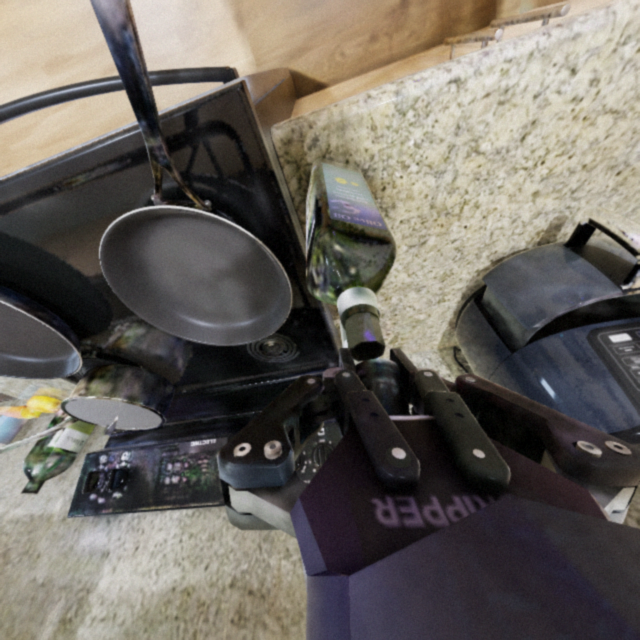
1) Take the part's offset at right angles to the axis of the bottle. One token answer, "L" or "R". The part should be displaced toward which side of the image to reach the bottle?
L

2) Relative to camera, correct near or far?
Near
